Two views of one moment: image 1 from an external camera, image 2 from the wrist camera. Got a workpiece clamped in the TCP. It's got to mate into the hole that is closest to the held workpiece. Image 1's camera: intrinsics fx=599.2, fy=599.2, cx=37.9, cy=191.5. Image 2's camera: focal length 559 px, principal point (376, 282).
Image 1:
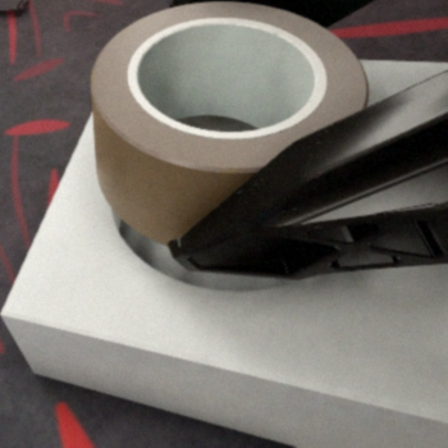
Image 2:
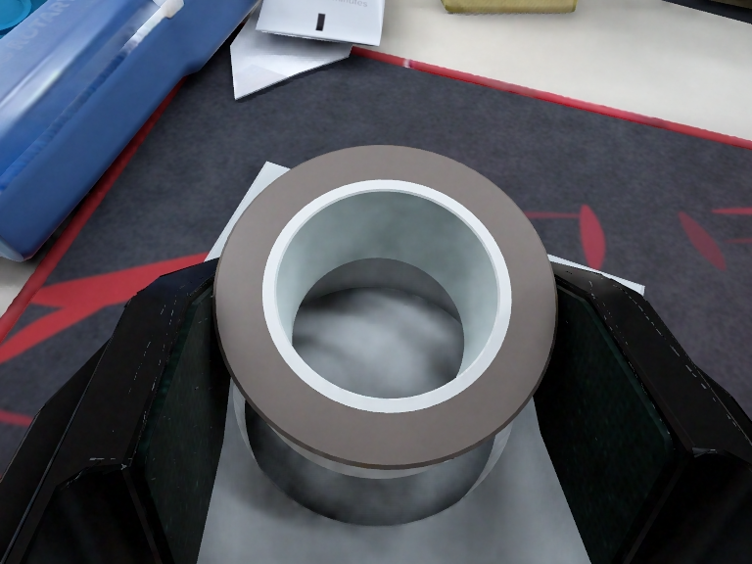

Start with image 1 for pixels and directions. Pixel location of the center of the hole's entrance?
(230, 186)
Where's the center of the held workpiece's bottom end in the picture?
(210, 164)
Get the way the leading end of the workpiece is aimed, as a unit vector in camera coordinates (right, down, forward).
[0.12, 0.65, 0.75]
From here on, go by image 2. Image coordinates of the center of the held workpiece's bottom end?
(378, 336)
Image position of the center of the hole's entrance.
(376, 373)
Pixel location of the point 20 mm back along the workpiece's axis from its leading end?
(385, 298)
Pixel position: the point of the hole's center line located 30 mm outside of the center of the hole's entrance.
(387, 301)
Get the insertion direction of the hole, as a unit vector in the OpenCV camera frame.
[-0.05, 0.49, 0.87]
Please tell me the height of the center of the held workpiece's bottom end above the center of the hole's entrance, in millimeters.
8.4 mm
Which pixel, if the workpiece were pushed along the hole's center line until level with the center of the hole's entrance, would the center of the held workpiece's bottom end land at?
(376, 353)
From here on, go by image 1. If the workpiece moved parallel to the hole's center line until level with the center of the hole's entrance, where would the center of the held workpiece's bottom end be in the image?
(211, 189)
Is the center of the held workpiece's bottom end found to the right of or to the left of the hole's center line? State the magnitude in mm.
left, 4.0 mm
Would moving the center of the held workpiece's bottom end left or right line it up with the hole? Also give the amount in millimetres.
right, 4.0 mm
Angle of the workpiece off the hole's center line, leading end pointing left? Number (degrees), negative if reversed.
7.3
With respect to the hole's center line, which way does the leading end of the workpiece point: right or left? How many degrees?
left, 7.3°
